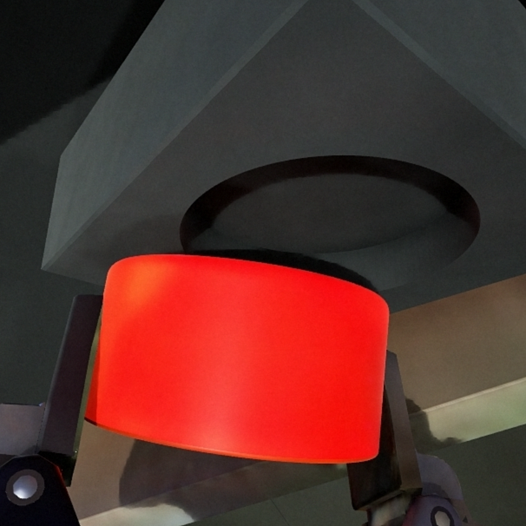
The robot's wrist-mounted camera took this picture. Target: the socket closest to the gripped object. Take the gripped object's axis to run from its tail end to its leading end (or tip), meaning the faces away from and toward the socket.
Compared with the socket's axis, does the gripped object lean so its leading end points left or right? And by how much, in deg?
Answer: right, 7°

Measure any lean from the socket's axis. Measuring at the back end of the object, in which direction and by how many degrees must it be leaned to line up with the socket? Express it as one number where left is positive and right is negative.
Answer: -7°
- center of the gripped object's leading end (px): (249, 285)
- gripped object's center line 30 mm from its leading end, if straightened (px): (246, 406)

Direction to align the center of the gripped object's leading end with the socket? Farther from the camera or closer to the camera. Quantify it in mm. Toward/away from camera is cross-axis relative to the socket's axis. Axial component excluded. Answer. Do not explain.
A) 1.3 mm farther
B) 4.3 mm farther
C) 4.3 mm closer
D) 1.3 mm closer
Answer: C

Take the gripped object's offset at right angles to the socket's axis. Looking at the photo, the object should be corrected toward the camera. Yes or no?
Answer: Yes
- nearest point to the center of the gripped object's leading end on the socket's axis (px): (324, 279)
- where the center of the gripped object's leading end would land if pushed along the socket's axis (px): (250, 253)
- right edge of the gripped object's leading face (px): (385, 302)
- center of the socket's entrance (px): (323, 245)
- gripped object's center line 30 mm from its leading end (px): (233, 406)

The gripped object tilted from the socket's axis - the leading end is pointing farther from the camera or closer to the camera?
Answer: closer

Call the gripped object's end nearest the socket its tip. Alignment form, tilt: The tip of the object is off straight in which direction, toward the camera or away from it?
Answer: The tip is off straight by 13° toward the camera.
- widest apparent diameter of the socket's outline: 301 px
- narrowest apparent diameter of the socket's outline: 141 px
